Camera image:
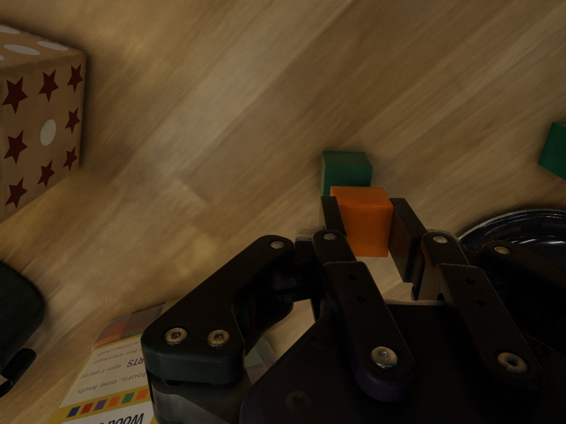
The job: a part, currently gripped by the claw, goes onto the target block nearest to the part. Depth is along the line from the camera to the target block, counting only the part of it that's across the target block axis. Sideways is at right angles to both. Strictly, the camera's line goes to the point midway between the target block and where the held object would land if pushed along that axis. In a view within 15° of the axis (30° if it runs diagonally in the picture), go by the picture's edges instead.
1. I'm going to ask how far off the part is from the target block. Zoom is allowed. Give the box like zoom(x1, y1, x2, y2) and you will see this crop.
zoom(290, 120, 410, 240)
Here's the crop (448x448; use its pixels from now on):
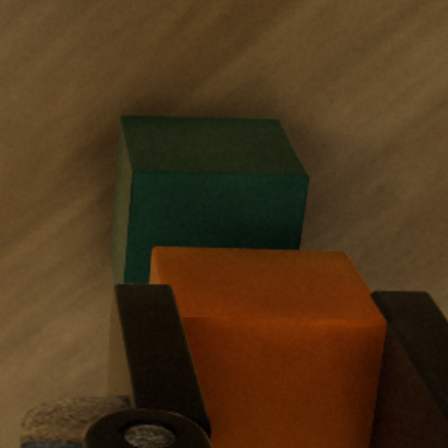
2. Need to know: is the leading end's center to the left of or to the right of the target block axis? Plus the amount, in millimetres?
right, 0.2 mm
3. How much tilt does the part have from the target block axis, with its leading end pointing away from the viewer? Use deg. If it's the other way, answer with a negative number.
+5
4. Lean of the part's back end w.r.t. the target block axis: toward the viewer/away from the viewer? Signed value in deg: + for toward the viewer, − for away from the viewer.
+5
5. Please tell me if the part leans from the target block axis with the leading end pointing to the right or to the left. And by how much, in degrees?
left, 1°
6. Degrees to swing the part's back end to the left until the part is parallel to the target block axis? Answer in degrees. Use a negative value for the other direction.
+1
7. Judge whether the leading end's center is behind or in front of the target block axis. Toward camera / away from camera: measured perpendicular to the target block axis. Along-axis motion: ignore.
behind
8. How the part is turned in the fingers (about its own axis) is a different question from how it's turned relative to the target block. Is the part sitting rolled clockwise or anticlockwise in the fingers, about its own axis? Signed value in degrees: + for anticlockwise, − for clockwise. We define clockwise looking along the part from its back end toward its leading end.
0
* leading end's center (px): (239, 336)
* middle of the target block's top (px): (212, 255)
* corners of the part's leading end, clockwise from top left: (151, 244), (347, 250), (323, 423), (138, 418)
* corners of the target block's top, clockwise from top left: (131, 170), (311, 175), (289, 334), (119, 329)
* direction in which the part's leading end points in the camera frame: [0.03, -0.40, 0.92]
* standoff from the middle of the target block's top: 16.4 mm
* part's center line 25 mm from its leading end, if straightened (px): (270, 432)
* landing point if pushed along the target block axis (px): (223, 285)
